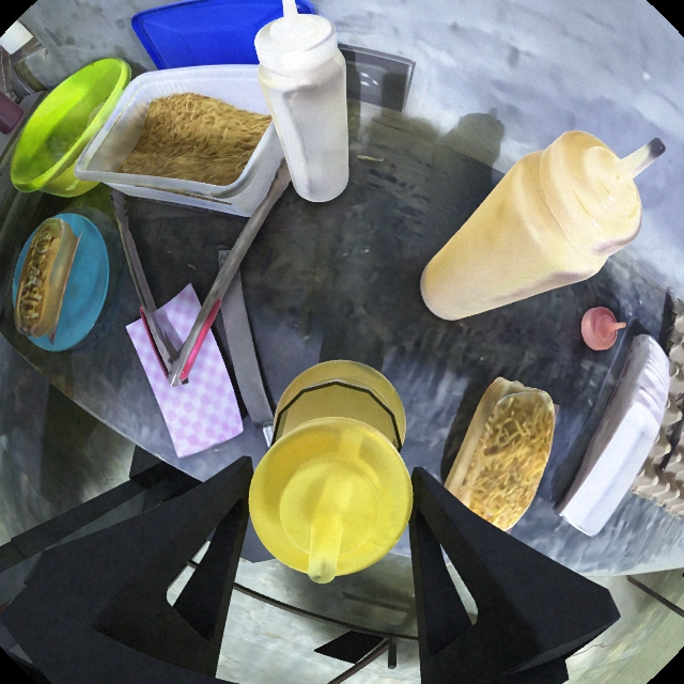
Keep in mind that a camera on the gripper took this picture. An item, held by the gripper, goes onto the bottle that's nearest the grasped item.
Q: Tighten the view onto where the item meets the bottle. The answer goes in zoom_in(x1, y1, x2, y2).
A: zoom_in(190, 290, 500, 600)
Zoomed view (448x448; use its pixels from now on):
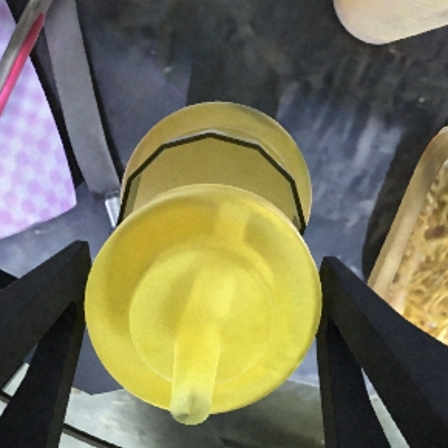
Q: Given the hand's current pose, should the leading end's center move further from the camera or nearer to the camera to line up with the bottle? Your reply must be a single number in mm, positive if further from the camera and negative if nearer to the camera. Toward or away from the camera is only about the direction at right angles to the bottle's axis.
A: -14.6
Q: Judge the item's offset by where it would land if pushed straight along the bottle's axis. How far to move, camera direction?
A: 14.6 mm toward the camera.
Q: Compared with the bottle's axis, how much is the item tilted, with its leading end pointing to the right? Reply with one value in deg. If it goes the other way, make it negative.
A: -0.8
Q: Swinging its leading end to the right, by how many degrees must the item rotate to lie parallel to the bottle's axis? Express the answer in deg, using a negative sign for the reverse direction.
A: 0.8
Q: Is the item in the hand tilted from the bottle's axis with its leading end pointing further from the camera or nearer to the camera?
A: Further
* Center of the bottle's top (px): (210, 227)
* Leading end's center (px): (204, 292)
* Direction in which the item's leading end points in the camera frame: [0.00, 0.13, 0.99]
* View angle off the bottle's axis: 16.0°
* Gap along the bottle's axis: 9.5 mm
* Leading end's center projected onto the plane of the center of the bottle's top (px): (206, 278)
